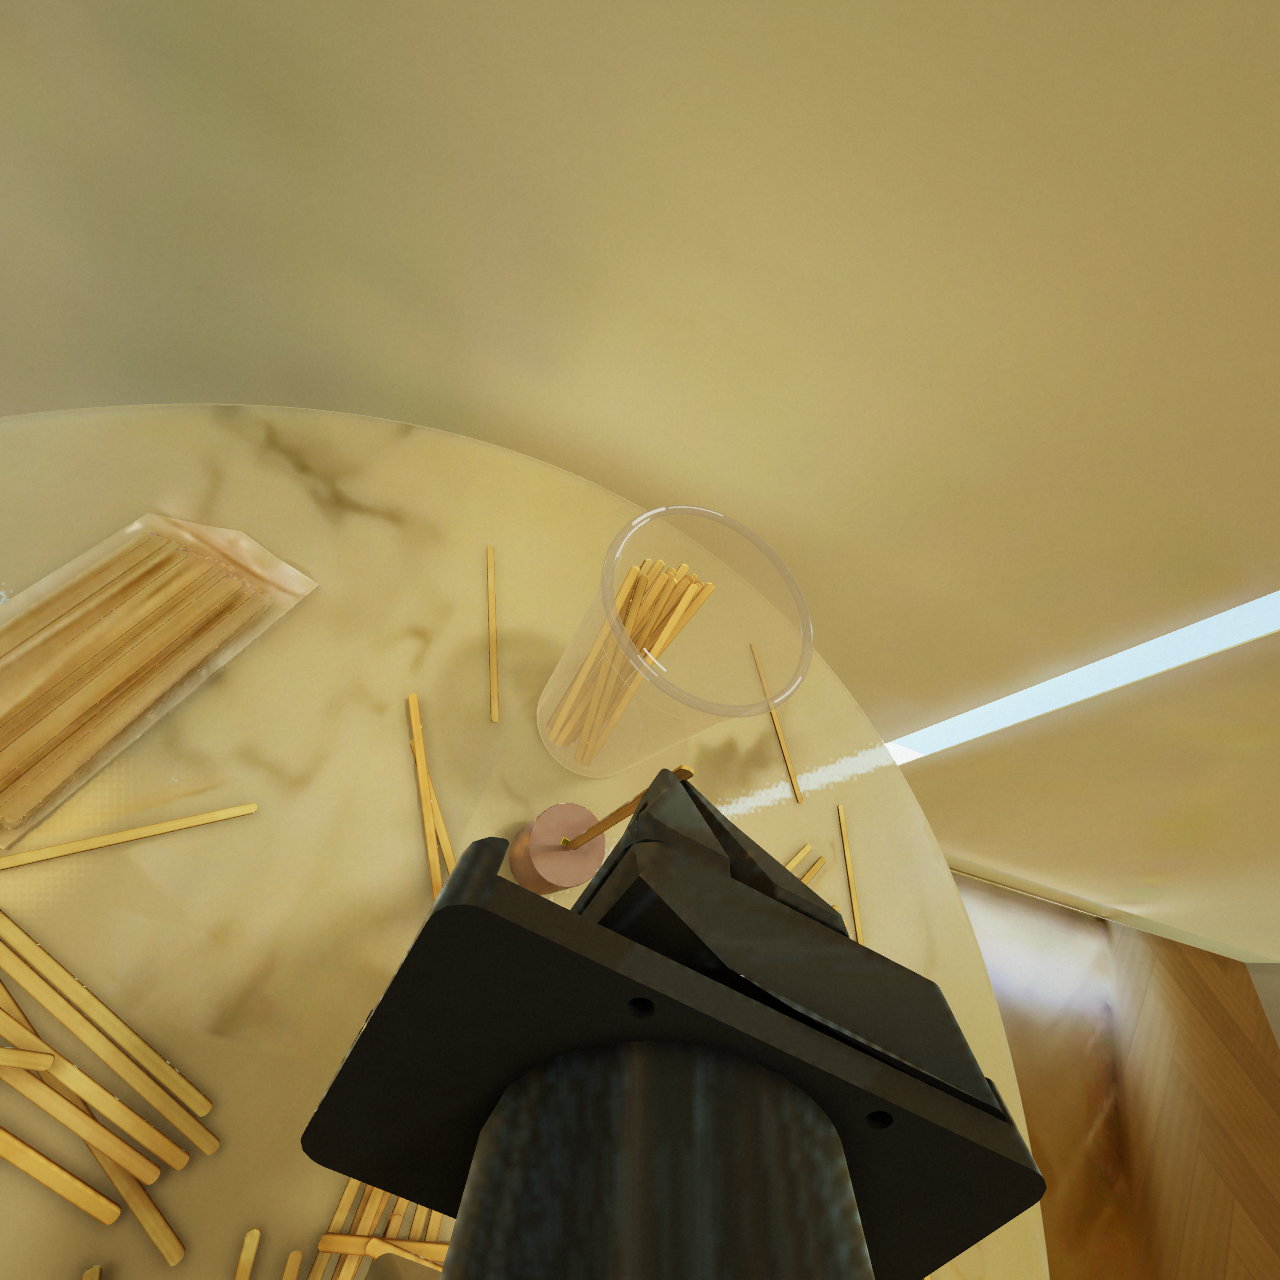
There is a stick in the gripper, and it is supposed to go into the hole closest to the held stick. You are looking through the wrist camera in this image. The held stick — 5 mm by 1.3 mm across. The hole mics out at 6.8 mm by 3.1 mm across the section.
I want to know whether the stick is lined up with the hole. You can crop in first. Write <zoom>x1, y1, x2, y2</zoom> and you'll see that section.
<zoom>520, 790, 620, 890</zoom>
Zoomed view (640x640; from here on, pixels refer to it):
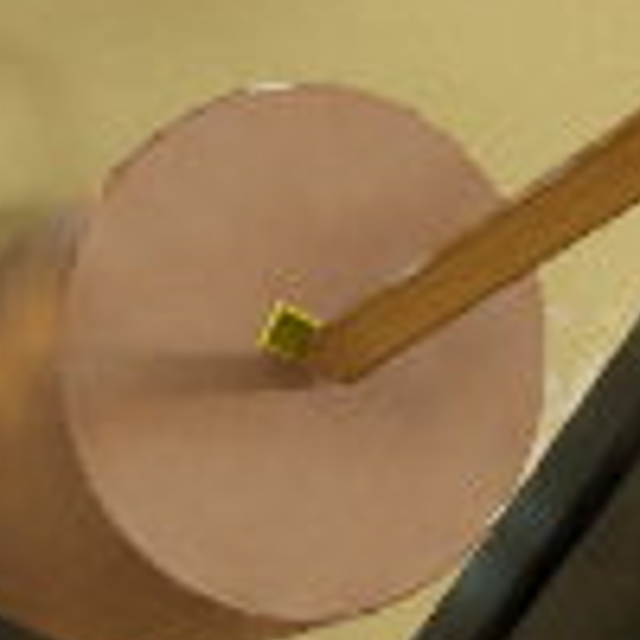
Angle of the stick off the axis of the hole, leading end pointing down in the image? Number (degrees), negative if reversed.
2
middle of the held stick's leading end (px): [318, 366]
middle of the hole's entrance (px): [310, 343]
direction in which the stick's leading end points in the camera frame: [-0.38, 0.49, 0.79]
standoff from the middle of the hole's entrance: 0.0003 m
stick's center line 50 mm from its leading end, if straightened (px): [545, 257]
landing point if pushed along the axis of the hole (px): [317, 367]
